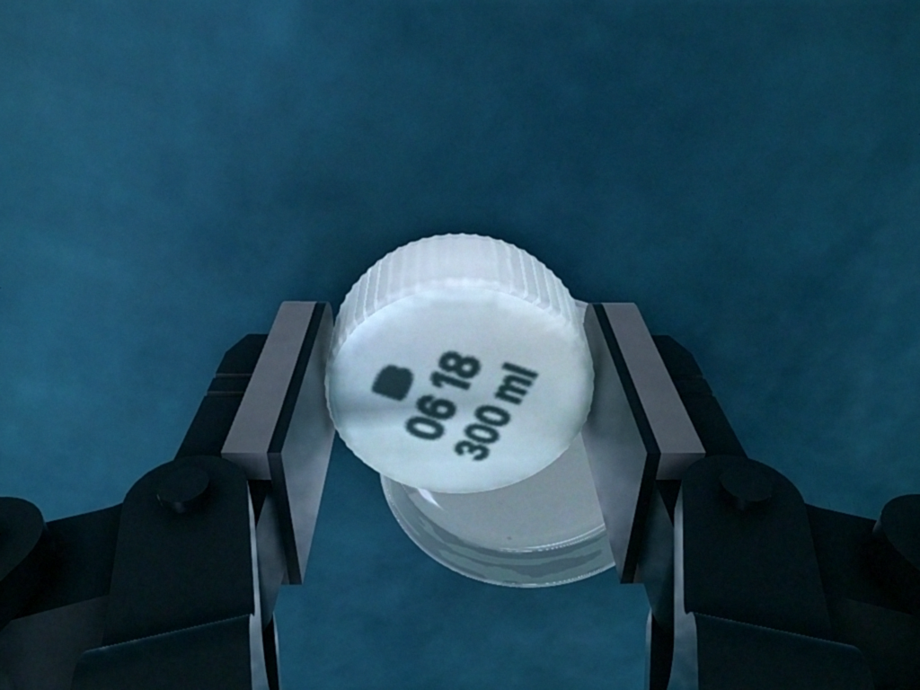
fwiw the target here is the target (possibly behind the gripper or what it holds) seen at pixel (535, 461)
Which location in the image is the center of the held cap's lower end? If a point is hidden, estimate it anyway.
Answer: (458, 337)

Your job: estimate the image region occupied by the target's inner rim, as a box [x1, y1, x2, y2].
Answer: [383, 318, 687, 583]

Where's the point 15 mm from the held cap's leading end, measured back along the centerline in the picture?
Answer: (459, 393)

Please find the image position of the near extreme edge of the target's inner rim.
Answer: (516, 319)

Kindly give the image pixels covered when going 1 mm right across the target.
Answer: 5.2

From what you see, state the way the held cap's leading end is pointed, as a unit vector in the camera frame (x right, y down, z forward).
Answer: [-0.01, -0.56, 0.83]

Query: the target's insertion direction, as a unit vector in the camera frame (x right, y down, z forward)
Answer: [-0.02, -0.37, 0.93]

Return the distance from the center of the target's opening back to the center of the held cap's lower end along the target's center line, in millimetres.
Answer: 6.2 mm

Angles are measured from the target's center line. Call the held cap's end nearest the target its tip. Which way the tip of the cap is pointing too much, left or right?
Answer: It points too much to the right.

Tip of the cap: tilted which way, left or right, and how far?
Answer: 2° to the right

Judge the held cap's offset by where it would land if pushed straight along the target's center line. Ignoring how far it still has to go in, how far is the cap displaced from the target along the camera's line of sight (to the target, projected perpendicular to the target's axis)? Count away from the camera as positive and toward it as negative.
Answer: -29.7 mm

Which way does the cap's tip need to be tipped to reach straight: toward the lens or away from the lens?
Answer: Away from the lens, by 13°.

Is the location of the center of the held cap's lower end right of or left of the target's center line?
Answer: Left

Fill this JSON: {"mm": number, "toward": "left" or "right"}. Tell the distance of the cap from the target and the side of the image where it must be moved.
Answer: {"mm": 10.4, "toward": "right"}
